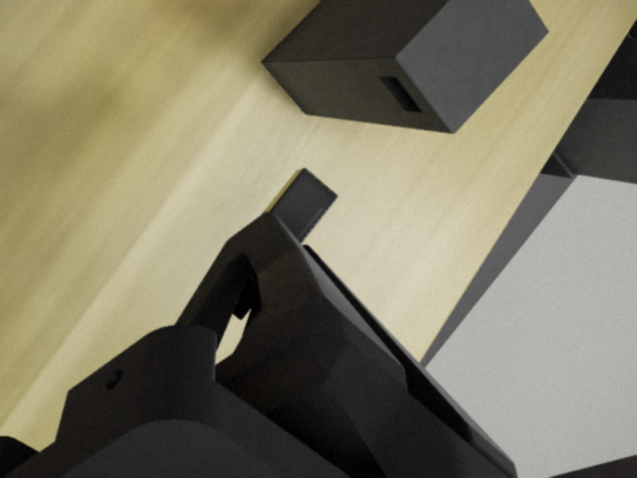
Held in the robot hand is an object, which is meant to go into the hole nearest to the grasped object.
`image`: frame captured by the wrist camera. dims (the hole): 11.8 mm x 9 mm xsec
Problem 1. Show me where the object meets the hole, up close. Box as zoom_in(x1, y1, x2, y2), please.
zoom_in(250, 50, 480, 280)
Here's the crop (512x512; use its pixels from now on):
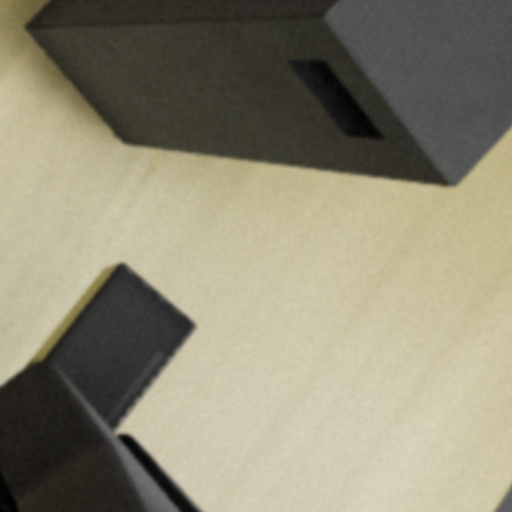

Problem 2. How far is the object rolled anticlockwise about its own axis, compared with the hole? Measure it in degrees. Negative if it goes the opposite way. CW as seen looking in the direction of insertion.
13

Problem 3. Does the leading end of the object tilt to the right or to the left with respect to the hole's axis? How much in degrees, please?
5 deg left

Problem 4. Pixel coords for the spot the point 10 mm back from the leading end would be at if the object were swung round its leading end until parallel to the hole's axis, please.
(90, 359)

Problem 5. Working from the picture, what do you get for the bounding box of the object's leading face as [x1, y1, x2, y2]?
[105, 260, 199, 328]

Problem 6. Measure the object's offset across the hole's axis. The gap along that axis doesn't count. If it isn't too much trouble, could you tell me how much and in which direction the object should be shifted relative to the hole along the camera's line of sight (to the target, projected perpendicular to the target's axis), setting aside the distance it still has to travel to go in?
3 mm toward the camera

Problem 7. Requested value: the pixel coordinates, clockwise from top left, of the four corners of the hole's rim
(286, 59), (324, 60), (385, 139), (345, 136)

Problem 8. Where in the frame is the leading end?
(151, 295)

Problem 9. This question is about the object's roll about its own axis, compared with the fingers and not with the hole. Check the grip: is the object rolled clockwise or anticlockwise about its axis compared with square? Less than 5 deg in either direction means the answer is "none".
anticlockwise

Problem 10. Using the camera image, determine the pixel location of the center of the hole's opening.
(335, 99)

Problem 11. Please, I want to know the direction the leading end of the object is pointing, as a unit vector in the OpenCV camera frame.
[0.61, -0.78, 0.14]

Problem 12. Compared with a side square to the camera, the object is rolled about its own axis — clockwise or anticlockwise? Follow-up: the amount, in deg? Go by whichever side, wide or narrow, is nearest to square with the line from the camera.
10 deg clockwise

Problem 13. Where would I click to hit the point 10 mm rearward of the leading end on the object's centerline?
(96, 364)

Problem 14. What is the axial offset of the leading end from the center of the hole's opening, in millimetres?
30

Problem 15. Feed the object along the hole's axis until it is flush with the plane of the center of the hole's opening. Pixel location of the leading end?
(331, 106)
